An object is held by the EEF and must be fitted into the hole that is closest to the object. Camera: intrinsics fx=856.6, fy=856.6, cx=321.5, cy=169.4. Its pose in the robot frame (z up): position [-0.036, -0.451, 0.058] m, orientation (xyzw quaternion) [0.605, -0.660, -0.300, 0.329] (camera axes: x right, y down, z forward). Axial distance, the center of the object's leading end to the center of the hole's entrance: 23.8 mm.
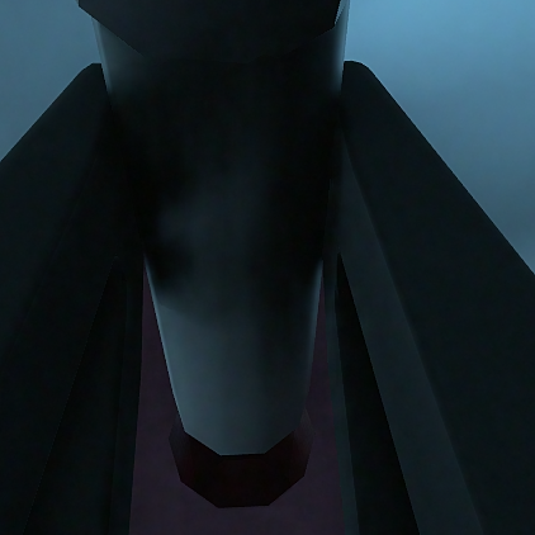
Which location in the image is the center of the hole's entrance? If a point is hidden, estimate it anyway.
(242, 435)
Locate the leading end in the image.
(241, 389)
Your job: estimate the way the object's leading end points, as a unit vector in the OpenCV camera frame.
[-0.06, 0.60, 0.80]
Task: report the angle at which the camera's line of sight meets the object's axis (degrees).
23°
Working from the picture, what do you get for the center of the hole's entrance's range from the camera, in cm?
12.8 cm
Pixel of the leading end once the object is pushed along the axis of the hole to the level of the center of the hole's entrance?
(241, 458)
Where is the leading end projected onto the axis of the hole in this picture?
(242, 363)
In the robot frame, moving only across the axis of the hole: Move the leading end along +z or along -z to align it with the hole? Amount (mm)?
-z, 3 mm
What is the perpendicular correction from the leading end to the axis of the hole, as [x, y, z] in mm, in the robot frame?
[0.0, -0.1, -3.3]
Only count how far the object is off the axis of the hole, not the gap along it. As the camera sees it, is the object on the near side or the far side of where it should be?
the near side
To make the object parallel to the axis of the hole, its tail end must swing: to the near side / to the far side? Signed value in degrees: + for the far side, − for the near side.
0
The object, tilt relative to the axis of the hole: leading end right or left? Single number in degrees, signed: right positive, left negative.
1
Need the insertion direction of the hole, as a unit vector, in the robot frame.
[-0.99, 0.12, 0.00]
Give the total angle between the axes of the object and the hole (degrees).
1°
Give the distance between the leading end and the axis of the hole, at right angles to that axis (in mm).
3 mm
